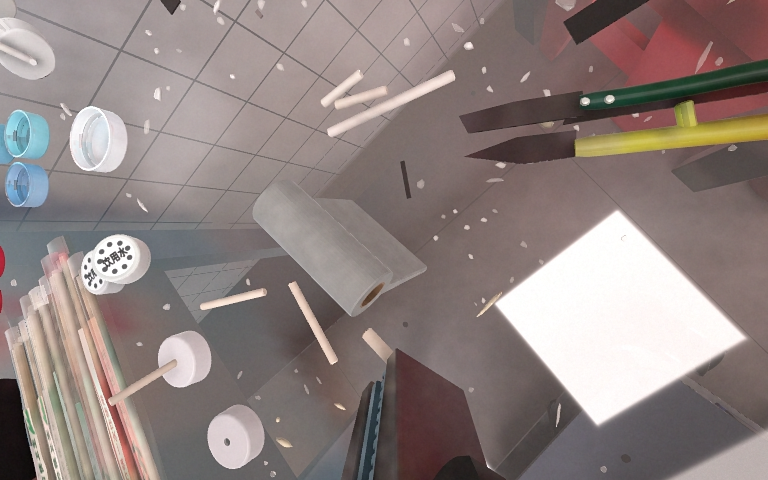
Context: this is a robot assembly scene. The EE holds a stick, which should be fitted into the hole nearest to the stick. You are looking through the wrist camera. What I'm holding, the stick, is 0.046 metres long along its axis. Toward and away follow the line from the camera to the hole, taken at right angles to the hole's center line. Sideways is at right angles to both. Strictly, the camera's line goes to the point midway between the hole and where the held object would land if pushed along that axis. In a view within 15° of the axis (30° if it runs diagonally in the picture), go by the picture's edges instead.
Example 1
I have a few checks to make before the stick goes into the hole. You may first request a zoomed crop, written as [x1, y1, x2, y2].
[290, 260, 400, 370]
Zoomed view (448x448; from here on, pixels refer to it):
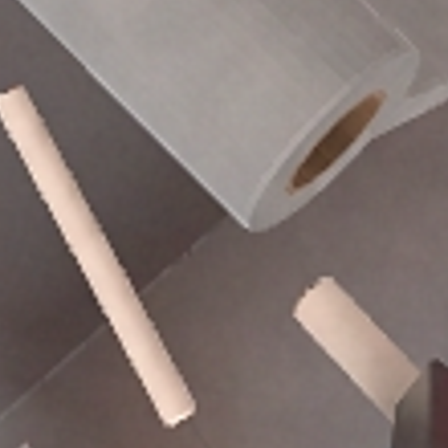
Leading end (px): (309, 293)
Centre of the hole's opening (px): (336, 141)
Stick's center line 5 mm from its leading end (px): (352, 338)
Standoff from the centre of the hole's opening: 7 mm
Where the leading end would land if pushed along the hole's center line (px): (252, 236)
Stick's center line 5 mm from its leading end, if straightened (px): (354, 338)
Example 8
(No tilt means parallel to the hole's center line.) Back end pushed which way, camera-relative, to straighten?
Away from the camera.
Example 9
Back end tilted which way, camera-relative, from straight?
Toward the camera.
